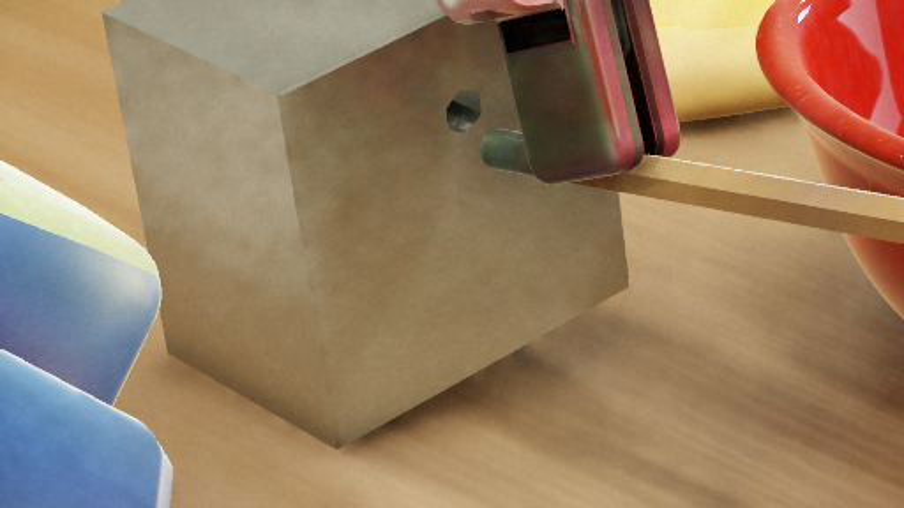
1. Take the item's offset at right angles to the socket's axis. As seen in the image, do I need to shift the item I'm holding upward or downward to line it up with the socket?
upward

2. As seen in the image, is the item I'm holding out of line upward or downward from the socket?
downward

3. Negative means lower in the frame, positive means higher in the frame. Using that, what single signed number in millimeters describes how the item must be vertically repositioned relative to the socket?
+3.6 mm

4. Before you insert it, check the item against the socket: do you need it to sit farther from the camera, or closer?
Farther

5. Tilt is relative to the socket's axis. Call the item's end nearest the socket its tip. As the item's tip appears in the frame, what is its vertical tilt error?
Tip tilted down

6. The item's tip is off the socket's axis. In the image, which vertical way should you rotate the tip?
Up

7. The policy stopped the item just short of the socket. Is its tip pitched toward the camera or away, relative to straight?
Its tip is pitched away from the camera.
